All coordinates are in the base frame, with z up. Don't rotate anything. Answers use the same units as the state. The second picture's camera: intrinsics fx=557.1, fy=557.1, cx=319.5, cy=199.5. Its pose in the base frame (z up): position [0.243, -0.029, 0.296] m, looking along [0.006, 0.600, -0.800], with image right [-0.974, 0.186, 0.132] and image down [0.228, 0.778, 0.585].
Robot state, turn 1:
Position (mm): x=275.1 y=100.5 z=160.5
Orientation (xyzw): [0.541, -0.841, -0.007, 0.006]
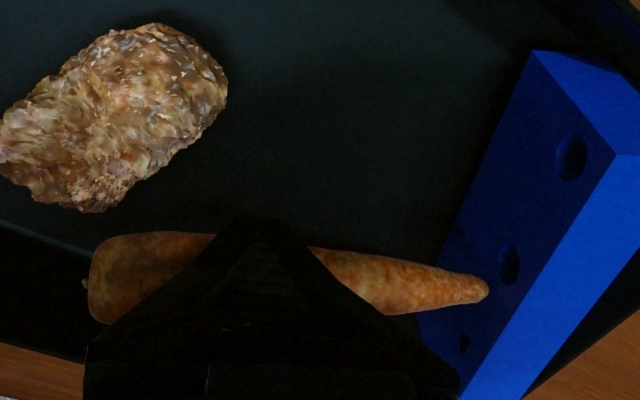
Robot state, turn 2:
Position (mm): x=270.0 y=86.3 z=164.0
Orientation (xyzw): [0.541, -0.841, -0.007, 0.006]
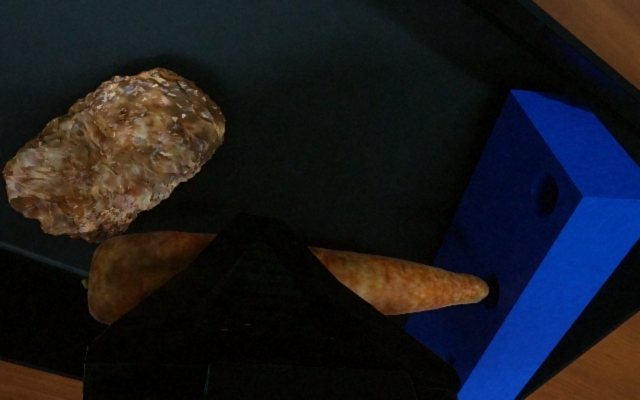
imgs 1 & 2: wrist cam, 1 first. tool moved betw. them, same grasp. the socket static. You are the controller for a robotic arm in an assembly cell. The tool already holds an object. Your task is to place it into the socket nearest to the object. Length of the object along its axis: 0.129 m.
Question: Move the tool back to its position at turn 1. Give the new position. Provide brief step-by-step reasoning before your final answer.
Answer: Now at x=270.0 y=86.3 z=164.0
Move by x=5.1 y=14.2 z=-3.5
x: 270.0 + 5.1 = 275.1
y: 86.3 + 14.2 = 100.5
z: 164.0 - 3.5 = 160.5
So: x=275.1 y=100.5 z=160.5

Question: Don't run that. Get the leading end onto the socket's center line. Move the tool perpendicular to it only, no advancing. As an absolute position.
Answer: x=270.4 y=87.4 z=162.8
